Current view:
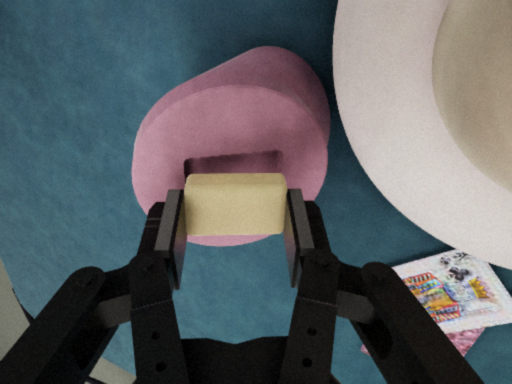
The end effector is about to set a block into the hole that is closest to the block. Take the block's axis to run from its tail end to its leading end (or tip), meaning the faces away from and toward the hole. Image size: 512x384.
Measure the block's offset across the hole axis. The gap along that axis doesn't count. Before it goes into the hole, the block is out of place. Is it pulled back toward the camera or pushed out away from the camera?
Pushed out

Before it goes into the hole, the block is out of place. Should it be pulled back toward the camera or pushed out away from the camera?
Pulled back

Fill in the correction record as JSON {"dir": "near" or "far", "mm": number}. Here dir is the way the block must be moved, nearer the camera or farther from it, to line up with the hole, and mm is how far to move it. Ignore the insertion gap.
{"dir": "near", "mm": 2.7}

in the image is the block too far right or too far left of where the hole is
too far left

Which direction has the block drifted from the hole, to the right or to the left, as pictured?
It has drifted to the left.

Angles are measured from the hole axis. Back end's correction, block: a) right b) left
a

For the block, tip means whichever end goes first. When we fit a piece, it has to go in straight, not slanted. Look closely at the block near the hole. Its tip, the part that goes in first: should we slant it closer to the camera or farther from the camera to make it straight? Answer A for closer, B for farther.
A
